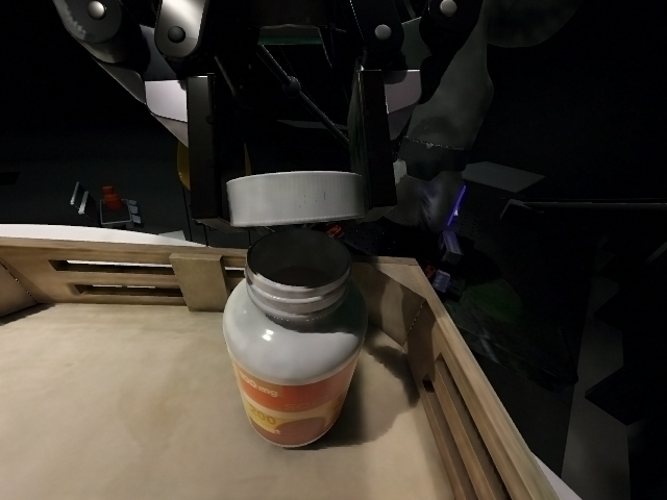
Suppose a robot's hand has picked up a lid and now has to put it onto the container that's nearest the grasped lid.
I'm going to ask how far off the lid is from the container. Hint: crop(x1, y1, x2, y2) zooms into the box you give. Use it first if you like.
crop(200, 180, 400, 380)
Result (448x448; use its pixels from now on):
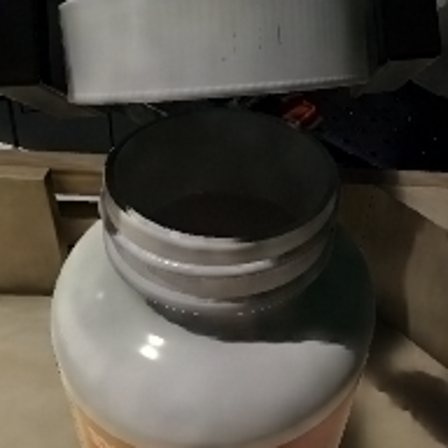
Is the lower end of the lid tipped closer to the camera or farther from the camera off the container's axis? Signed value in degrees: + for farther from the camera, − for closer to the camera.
-25
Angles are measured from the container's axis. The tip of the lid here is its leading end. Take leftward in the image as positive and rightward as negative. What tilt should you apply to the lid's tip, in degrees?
7°
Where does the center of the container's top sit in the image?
[223, 163]
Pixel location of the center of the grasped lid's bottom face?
[225, 89]
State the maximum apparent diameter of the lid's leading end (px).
306 px
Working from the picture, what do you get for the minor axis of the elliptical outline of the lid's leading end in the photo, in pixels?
13 px
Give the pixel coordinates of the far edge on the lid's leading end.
[232, 85]
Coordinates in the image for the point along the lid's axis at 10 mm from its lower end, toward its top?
[219, 14]
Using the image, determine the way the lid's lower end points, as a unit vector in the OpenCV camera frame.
[0.07, 0.98, 0.17]
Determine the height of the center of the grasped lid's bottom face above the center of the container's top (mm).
12.6 mm
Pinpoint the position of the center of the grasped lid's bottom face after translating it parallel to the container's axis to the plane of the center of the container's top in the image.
[223, 164]
